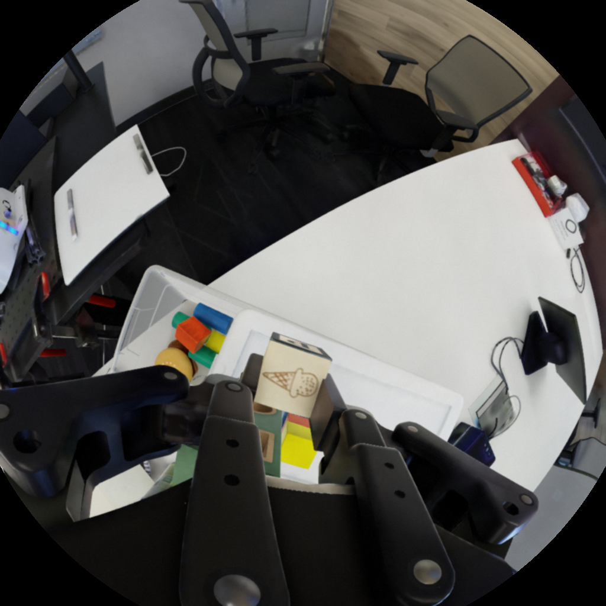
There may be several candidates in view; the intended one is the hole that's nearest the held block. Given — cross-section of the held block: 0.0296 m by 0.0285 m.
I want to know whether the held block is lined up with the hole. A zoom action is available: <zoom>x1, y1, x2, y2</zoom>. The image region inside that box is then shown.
<zoom>170, 310, 370, 510</zoom>
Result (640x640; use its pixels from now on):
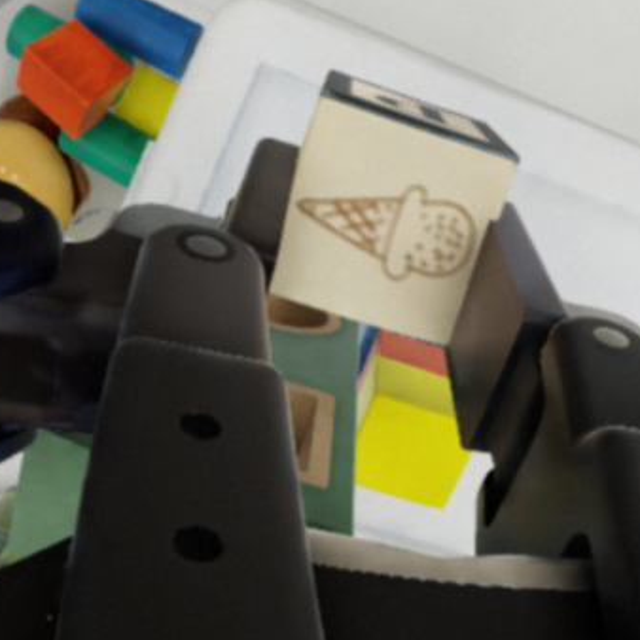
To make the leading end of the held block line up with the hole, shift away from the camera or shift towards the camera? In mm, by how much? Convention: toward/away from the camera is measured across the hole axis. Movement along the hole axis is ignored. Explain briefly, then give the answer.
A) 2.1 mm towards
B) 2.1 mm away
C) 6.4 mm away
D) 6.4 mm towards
Leading end at (351, 285), hole at (225, 403)
Gap along the axis ≈ 28.6 mm
Pushed straight in, it lands at (302, 433)
Its miss has a component of 5.3 px towards the camera
Scale that way ≈ 2.51 px/mm
Offset = 5.3 / 2.51 = 2.1 mm
Answer: B
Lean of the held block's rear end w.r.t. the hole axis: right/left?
right
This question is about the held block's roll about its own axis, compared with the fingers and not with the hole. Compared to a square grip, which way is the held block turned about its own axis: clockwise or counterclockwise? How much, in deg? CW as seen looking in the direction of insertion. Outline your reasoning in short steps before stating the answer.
Across its leading end, its midline runs from (264, 256) to (437, 311)
Square in the fingers, that would run from (264, 257) to (437, 310)
So it's rolled about 2° clockwise
Answer: 2° clockwise
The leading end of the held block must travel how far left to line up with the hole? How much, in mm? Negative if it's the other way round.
13.8
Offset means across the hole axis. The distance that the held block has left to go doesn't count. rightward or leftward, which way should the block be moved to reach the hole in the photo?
leftward
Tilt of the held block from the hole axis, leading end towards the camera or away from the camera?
away
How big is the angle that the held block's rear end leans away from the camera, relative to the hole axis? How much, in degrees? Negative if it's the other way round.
-6
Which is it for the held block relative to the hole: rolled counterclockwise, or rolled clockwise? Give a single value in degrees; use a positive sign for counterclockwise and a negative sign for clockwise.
3
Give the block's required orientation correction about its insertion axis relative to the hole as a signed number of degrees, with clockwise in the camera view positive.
3°
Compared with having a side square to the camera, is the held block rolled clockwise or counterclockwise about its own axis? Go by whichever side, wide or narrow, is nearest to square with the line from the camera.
counterclockwise
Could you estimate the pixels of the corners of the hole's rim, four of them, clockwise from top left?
(161, 343), (319, 397), (307, 473), (112, 404)
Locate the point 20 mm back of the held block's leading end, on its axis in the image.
(393, 174)
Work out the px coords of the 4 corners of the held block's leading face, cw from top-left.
(274, 229), (430, 280), (447, 349), (252, 289)
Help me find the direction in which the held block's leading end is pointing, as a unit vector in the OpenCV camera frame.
[-0.34, 0.94, -0.05]
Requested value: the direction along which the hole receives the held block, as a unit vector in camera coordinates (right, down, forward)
[-0.31, 0.94, -0.15]
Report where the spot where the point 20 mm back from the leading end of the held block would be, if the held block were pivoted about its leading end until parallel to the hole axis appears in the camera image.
(390, 170)
